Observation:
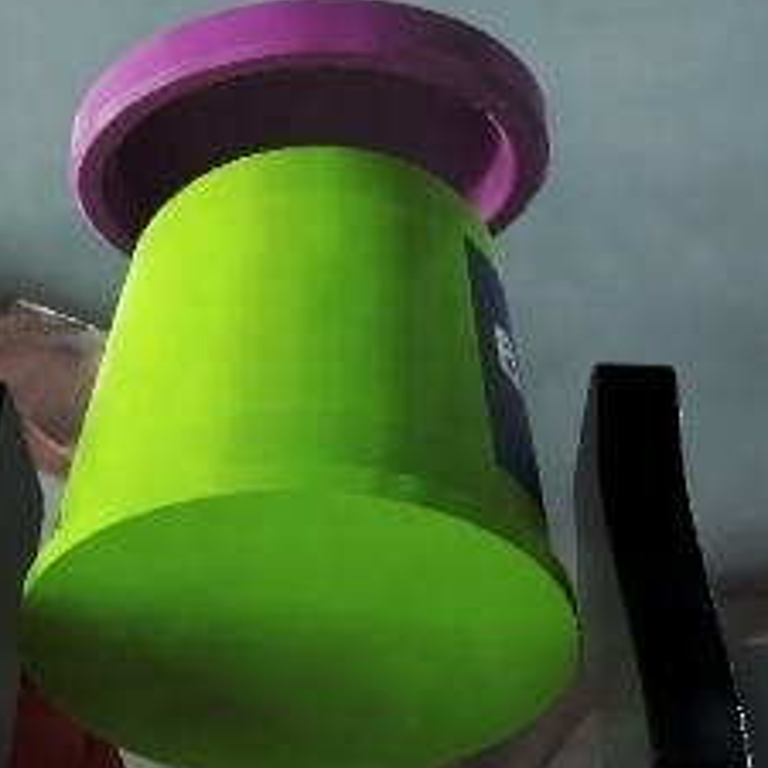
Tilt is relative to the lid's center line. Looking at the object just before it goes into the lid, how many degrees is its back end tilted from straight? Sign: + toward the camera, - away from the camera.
+15.8°
